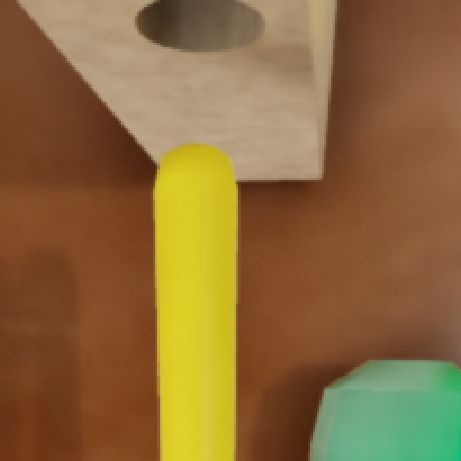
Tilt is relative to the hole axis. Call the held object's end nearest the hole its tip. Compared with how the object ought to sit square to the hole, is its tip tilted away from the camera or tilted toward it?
Away from the camera

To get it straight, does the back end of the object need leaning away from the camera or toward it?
Away from the camera

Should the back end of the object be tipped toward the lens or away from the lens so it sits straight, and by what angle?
Away from the lens, 5°

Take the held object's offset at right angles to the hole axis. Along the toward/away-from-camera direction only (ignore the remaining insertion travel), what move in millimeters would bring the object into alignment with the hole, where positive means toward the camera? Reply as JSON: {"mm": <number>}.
{"mm": 2.1}
